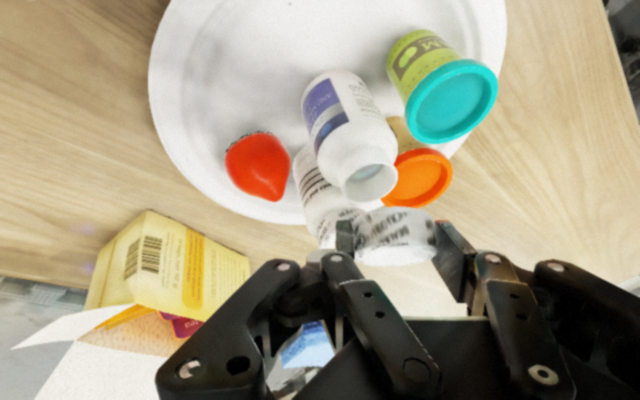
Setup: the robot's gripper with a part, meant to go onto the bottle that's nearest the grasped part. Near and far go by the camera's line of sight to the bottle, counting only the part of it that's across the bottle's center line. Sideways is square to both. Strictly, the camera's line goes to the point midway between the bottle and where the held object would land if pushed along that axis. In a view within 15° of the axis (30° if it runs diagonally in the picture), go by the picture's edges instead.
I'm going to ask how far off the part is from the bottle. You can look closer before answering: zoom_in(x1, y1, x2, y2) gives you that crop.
zoom_in(310, 110, 480, 280)
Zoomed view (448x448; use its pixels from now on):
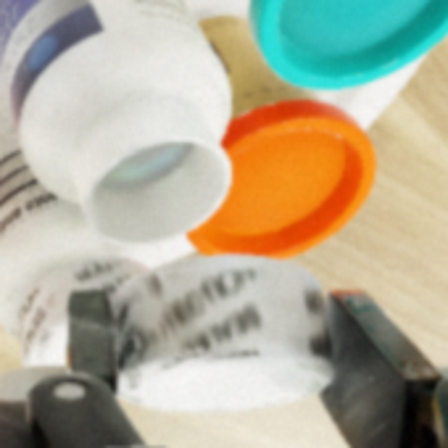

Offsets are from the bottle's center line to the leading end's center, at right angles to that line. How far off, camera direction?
3.1 mm too far from the camera.

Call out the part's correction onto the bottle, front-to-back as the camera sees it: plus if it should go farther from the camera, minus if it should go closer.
-3.1 mm

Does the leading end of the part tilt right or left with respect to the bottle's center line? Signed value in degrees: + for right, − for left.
17

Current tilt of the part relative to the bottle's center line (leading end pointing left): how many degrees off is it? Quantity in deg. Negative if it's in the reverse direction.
-17

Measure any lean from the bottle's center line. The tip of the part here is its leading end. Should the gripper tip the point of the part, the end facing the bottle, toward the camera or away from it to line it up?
Away from it

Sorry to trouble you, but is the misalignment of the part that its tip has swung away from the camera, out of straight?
No
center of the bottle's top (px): x=158, y=195
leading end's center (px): x=213, y=293
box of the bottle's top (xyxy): [84, 137, 232, 247]
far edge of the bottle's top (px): x=177, y=238
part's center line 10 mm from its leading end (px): x=218, y=345
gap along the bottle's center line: 24.4 mm
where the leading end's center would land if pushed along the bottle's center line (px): x=172, y=200
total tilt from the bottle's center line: 21°
